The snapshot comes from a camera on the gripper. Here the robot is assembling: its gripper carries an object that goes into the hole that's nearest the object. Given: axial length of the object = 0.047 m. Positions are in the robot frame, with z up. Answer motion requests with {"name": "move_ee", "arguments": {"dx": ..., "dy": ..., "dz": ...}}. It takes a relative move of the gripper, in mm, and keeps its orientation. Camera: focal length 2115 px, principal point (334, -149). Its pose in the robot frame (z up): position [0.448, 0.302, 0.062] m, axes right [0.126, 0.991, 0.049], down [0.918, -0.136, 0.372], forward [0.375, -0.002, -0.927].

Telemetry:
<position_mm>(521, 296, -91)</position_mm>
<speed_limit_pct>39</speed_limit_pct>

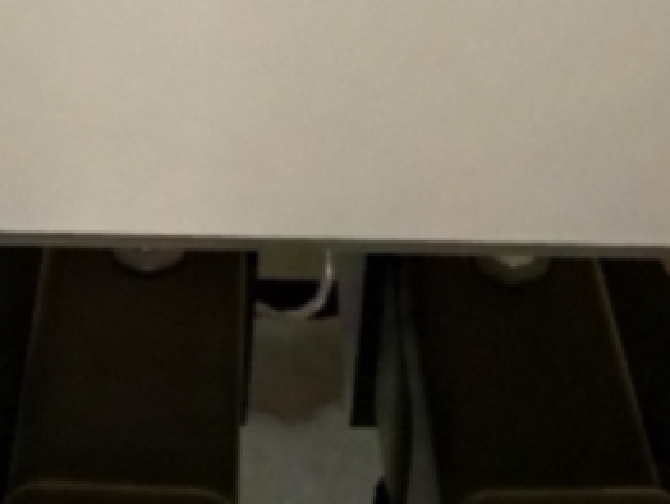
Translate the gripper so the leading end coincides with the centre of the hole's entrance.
{"name": "move_ee", "arguments": {"dx": 1, "dy": 0, "dz": -4}}
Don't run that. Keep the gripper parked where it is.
{"name": "move_ee", "arguments": {"dx": 0, "dy": 0, "dz": 0}}
